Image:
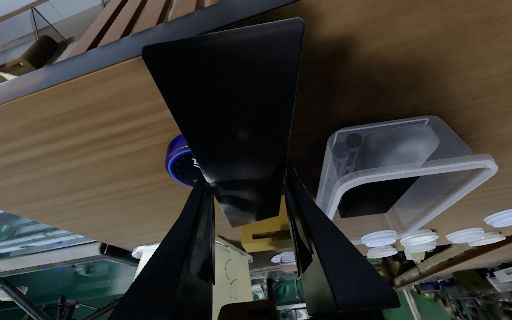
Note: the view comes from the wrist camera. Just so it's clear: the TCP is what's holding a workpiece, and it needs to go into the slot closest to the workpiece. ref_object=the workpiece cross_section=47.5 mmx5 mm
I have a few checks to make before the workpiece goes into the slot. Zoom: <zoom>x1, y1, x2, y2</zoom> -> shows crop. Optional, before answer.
<zoom>140, 70, 350, 280</zoom>
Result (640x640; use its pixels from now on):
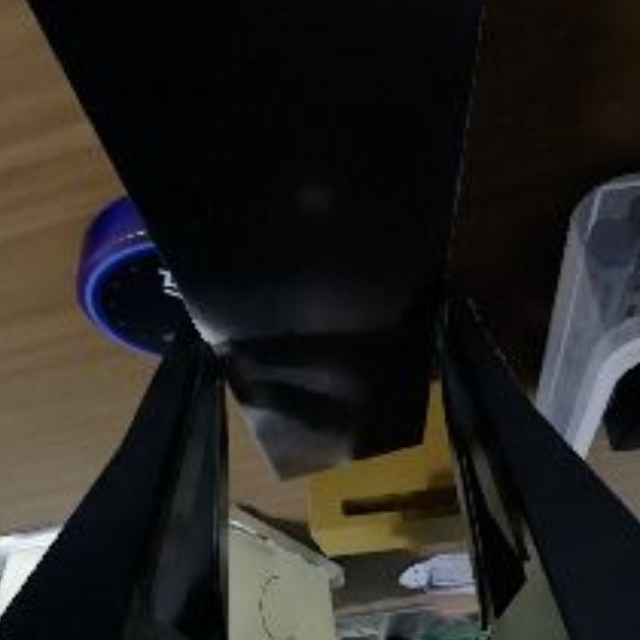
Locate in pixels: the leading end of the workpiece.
(350, 456)
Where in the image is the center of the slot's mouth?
(412, 499)
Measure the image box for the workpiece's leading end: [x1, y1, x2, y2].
[275, 430, 424, 484]
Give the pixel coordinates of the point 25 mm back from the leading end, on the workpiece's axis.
(346, 431)
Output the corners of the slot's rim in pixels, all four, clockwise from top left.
(341, 499), (482, 482), (486, 500), (342, 517)
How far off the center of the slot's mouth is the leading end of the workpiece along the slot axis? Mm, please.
Can't tell exactly from this far: about 17 to 42 mm. A closer look would settle it.
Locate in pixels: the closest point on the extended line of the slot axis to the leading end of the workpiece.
(406, 473)
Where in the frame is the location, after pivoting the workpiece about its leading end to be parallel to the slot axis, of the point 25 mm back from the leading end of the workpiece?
(337, 425)
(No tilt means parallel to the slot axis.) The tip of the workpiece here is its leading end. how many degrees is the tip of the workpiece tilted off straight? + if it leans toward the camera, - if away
-5°
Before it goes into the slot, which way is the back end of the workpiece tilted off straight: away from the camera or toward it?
The back end is tilted 5° toward the camera.
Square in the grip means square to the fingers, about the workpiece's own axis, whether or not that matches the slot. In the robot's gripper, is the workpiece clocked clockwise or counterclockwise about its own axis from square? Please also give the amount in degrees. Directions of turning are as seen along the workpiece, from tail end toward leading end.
10 degrees counterclockwise
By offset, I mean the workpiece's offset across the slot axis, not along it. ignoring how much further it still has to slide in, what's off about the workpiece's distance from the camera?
it's too far
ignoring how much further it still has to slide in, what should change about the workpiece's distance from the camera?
make it closer
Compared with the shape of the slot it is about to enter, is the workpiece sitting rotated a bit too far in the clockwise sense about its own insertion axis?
No
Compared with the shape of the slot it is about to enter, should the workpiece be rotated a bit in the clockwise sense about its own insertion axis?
Yes
